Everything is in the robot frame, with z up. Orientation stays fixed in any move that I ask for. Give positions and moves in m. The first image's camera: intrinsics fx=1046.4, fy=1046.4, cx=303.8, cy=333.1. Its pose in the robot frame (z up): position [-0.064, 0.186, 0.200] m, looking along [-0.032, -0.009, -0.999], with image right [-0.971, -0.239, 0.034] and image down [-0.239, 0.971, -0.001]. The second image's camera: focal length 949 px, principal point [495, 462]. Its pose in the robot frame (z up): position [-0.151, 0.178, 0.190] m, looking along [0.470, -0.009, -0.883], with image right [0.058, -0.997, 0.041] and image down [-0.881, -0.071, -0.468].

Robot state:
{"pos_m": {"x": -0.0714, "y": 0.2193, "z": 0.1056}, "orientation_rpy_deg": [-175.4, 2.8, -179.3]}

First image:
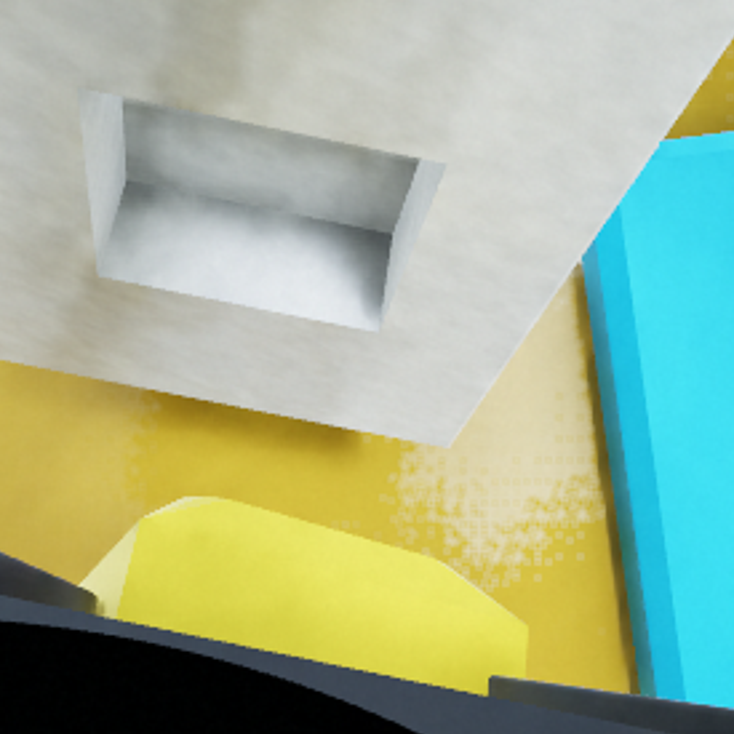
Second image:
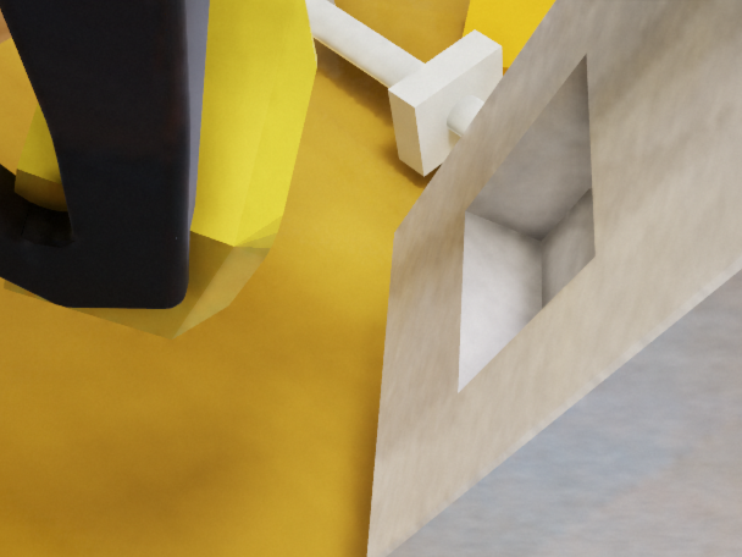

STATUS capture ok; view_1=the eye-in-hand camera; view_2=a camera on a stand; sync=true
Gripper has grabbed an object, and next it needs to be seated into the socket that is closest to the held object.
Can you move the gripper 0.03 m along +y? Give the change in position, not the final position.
{"x": 0.0000, "y": 0.0300, "z": 0.0000}
